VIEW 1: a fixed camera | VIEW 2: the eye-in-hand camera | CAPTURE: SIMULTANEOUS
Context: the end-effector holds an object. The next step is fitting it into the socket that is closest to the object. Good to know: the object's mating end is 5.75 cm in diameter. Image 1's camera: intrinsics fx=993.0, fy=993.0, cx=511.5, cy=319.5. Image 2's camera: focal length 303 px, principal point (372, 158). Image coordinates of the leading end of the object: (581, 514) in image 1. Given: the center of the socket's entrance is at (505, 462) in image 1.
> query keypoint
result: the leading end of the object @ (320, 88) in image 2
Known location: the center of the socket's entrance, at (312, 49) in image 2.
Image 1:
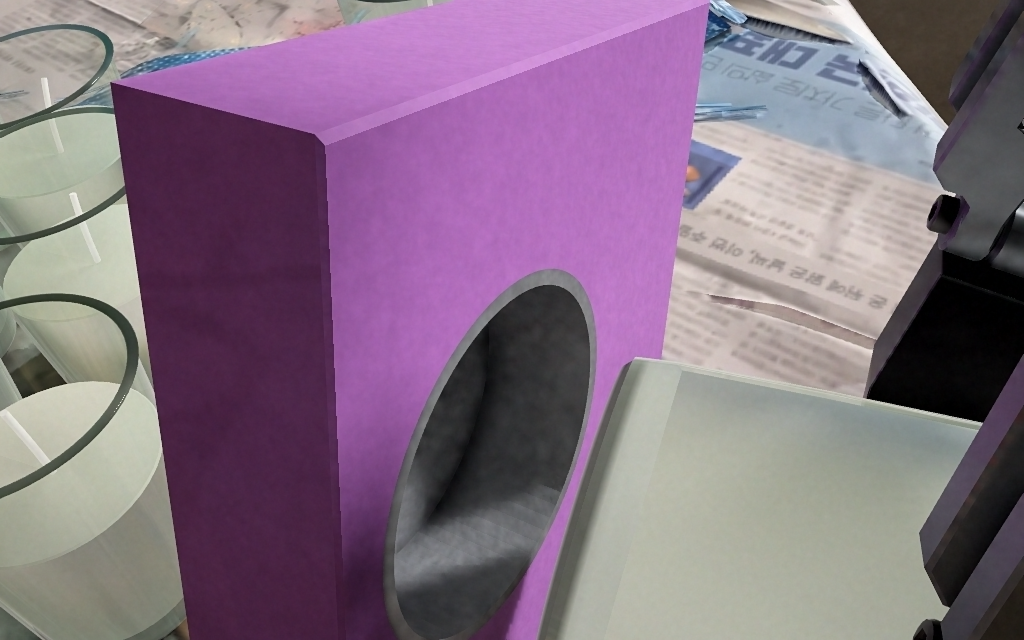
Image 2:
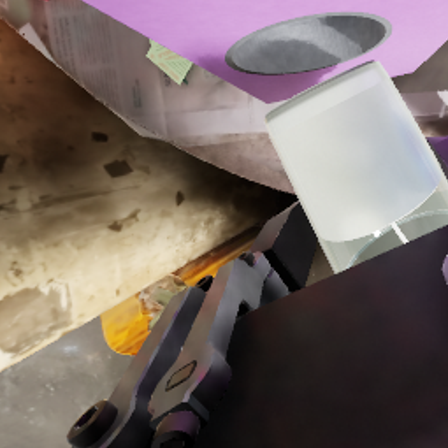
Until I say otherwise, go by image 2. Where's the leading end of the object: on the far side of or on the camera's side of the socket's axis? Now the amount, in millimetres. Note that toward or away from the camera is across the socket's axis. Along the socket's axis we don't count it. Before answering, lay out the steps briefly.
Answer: Image 2: leading end at (320, 88), socket at (312, 49)
Image 1: leading end at (581, 514), socket at (505, 462)
Let g be the gap along the axis, d the offset away from image 2's camera, and s the offset to the right in image 2
s ≈ -0.7 mm
In image 2 it looks 15.0 mm out along the axis: 0.96 g + 0.29 d = 15.0
In image 1 it looks 3.2 mm across the axis (down is positive): 0.77 d - 0.64 s = 3.2
Solving: g = 14.5 mm, d = 3.6 mm
Answer: 3.6 mm to the far side

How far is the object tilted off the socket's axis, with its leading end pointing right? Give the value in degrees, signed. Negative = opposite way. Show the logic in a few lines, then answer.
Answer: Leading end at (320, 88)
50 mm back along its center line: (373, 190)
If it were straight, that would be at (349, 203)
The difference has a component of 27.8 px right
At about 2.28 px/mm, that's 27.8 / 2.28 = 12.2 mm
Its rear end leans asin(12.2 / 50) = 14° that way, so its leading end points left
Answer: -14

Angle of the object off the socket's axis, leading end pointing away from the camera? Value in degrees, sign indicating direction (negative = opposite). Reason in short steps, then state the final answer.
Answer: If it were straight, the object would be seen about 80° from end-on
It's seen about 86° from end-on
Its rear end leans 86 - 80 = 6° away from the camera, so its leading end points towards the camera
Answer: -6

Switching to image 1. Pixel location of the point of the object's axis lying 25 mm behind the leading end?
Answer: (737, 565)

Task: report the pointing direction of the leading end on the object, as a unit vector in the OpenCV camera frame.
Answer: [-0.94, -0.27, 0.18]

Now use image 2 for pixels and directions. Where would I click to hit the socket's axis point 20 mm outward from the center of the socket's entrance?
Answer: (325, 99)

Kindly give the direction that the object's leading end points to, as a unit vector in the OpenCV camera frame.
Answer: [-0.45, -0.87, -0.21]

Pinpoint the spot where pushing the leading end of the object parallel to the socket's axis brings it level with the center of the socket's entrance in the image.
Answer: (311, 53)

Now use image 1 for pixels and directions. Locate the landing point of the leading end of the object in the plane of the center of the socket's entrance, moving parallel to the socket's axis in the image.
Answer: (502, 482)

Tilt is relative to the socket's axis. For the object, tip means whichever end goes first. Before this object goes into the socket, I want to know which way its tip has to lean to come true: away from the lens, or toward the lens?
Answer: Away from the lens

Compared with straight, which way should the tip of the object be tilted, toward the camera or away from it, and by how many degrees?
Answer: Away from the camera, 15°

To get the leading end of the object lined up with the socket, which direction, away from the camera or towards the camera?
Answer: Towards
